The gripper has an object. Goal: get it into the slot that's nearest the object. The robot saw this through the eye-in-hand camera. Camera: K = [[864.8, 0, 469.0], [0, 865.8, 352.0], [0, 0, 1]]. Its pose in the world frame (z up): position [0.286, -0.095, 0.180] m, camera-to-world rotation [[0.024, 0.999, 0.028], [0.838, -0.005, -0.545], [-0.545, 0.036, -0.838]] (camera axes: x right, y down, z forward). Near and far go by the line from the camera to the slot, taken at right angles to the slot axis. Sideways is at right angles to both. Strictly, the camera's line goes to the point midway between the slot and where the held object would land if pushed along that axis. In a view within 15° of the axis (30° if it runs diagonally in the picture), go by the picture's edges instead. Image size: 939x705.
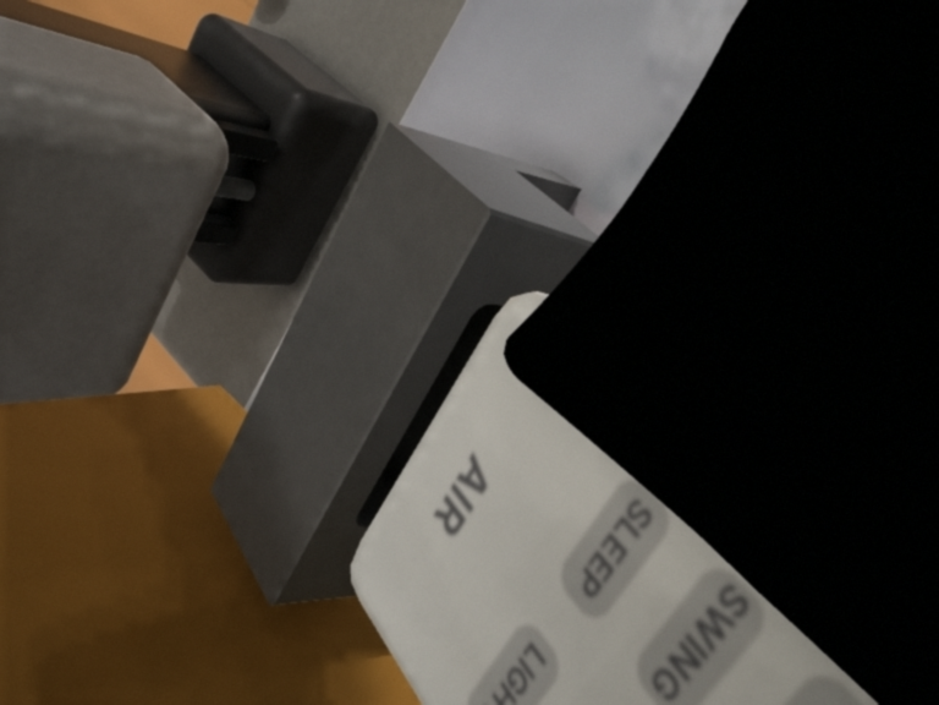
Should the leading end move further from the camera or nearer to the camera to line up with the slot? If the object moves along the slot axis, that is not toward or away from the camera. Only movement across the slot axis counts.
further

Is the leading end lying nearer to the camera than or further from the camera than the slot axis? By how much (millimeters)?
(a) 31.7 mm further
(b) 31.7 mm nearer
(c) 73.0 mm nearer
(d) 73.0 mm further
b

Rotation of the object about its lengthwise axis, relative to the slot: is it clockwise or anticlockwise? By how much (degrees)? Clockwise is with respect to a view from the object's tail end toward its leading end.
1° clockwise

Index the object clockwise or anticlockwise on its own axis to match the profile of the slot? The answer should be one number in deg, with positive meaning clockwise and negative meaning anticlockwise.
-1

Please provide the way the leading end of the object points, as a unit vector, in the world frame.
[-0.57, -0.78, -0.25]

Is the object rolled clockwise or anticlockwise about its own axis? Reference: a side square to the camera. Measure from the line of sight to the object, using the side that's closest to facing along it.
anticlockwise

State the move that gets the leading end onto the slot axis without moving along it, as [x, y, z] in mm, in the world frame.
[17.4, -4.1, -26.2]

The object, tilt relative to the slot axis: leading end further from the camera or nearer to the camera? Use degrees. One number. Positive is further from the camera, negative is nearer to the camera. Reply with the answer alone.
0
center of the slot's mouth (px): (450, 423)
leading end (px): (462, 436)
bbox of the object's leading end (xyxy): [338, 283, 588, 562]
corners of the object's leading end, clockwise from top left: (503, 283), (588, 306), (429, 556), (338, 562)
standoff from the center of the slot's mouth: 25.5 mm
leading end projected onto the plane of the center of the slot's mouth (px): (370, 325)
